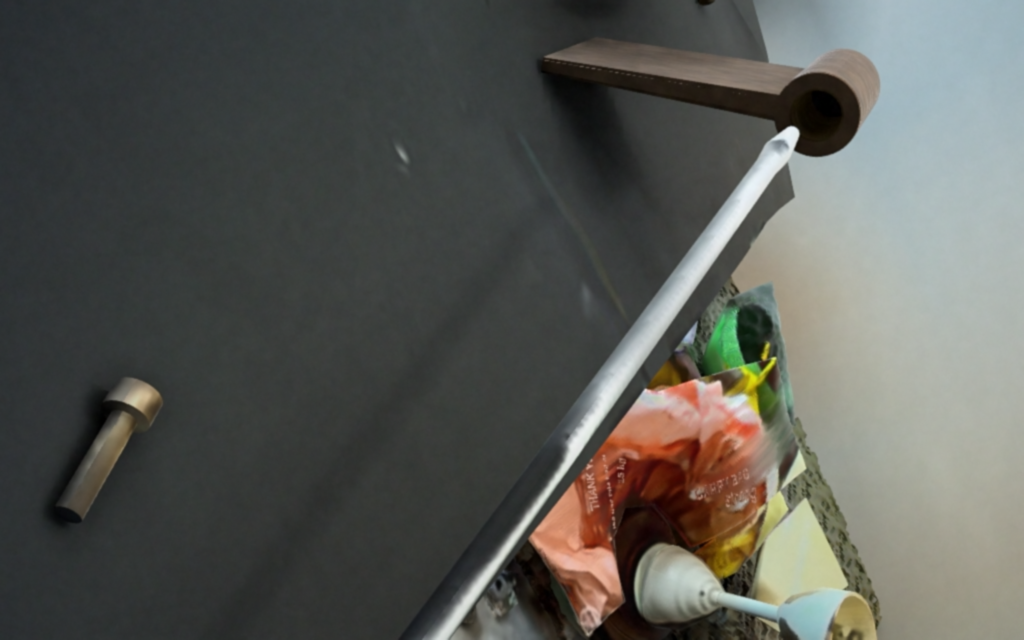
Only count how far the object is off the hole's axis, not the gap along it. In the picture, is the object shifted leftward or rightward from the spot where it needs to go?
It's shifted leftward.

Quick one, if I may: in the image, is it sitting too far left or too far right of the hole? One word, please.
left

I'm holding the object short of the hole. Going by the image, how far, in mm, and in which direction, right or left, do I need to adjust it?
2.5 mm, right

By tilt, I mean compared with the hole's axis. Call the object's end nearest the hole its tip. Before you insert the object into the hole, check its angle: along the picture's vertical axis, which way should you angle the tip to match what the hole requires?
Down

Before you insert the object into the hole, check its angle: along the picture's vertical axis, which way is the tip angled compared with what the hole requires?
Up

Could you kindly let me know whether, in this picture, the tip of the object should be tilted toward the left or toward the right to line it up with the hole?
The tip should be tilted toward the left.

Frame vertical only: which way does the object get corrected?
Toward the top

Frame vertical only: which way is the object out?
Toward the bottom
